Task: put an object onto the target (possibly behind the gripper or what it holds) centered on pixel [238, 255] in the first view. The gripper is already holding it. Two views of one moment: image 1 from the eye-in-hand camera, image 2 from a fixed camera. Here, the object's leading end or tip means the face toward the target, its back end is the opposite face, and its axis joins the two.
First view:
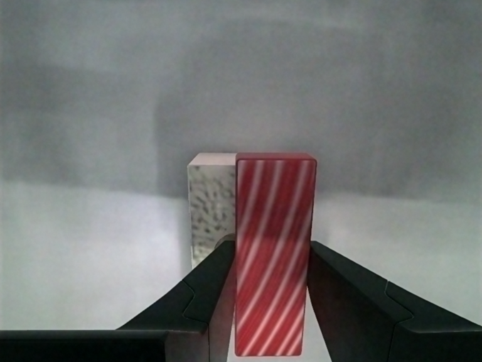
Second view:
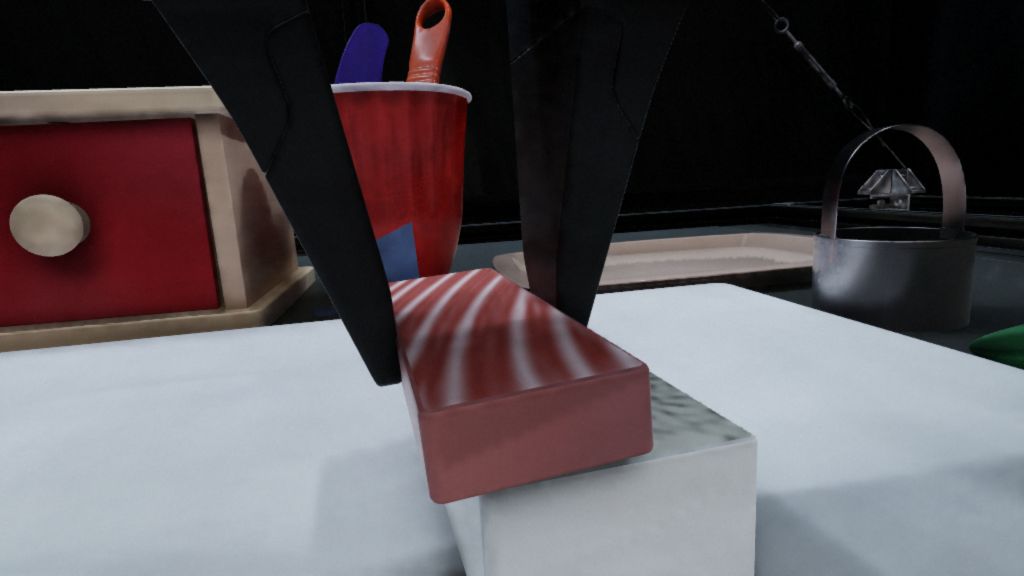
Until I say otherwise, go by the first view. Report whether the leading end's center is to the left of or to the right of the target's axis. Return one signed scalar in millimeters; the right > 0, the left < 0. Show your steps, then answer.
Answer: Leading end at [268, 251], target at [238, 255]
Gap along the axis ≈ 1.5 mm
Pushed straight on, it lands at [268, 249]
Its miss has a component of 30.3 px to the right
Scale that way ≈ 2.63 px/mm
Offset = 30.3 / 2.63 = 11.5 mm
Answer: 11.5
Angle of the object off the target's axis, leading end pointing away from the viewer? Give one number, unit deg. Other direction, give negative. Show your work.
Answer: If it were straight, the object would be seen about 30° from end-on
It's seen about 30° from end-on
Its back end leans 30 - 30 = 0°
Answer: 0
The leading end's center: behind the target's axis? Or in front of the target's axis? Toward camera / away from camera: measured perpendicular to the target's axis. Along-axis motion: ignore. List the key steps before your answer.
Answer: The first view: leading end at [268, 251], target at [238, 255]
The second view: leading end at [477, 373], target at [538, 368]
Let g be the gap along the axis, d the offset away from the first view's camera, and s the offset to the right in the first view
s ≈ 11.5 mm
In the first view it looks -2.3 mm out along the axis: 0.51 g + 0.86 d - 0.09 s = -2.3
In the second view it looks -0.5 mm out along the axis: 0.95 g + 0.31 d - 0.1 s = -0.5
Solving: g = 1.4 mm, d = -2.3 mm
Answer: In front
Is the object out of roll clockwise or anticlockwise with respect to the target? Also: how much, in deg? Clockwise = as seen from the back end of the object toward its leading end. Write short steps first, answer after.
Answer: Across its leading end, its midline runs from [235, 251] to [301, 251]
Matched to the target, that would run from [235, 251] to [301, 251]
So it's rolled about 0°
Answer: 0 deg
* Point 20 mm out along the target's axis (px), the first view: [235, 288]
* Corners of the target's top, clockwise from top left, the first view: [186, 164], [291, 165], [282, 332], [194, 329]
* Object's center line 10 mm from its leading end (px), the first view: [271, 266]
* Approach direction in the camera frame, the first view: [0.03, -0.28, 0.96]
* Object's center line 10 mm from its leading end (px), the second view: [470, 315]
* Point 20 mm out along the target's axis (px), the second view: [533, 255]
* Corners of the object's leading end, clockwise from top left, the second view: [388, 331], [496, 312], [659, 460], [433, 517]
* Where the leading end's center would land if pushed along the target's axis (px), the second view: [478, 382]
